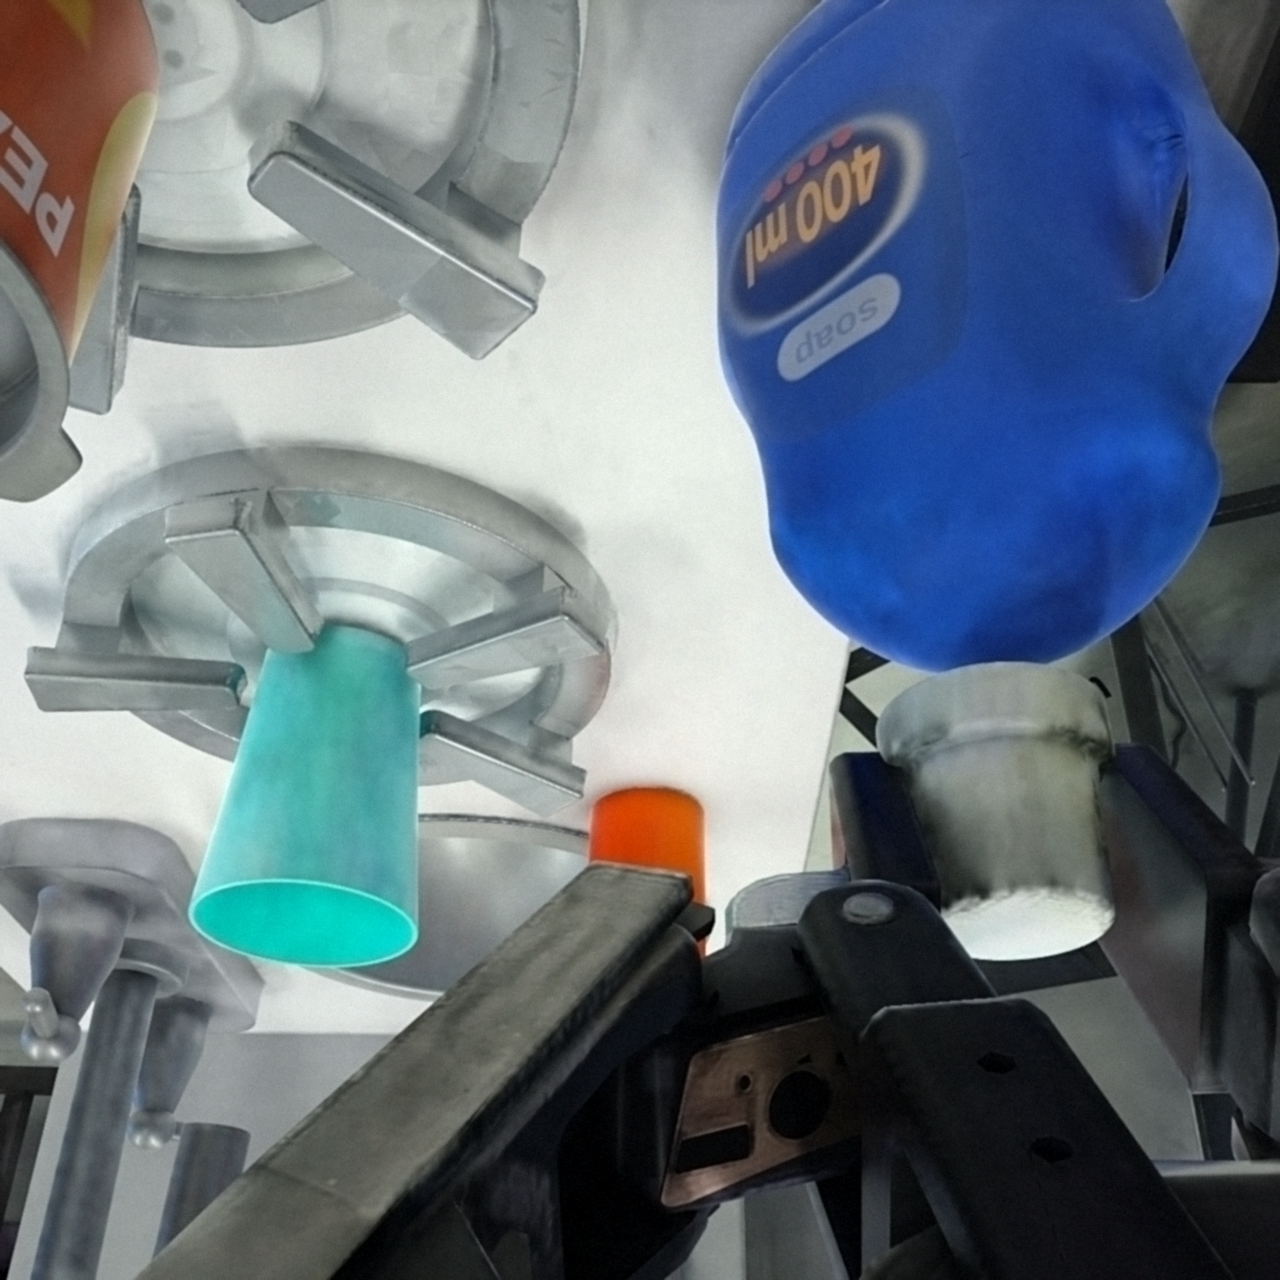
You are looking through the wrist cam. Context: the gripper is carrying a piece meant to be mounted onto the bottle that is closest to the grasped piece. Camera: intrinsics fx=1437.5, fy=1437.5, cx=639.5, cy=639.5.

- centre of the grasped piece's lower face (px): (989, 719)
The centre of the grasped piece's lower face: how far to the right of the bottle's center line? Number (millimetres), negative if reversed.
-5.1
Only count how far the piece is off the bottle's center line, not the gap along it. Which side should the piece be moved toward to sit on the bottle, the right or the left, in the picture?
right
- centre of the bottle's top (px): (1024, 641)
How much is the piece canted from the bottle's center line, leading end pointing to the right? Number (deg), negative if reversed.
0
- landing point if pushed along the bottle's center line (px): (979, 647)
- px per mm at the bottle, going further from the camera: 4.7
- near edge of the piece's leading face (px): (978, 661)
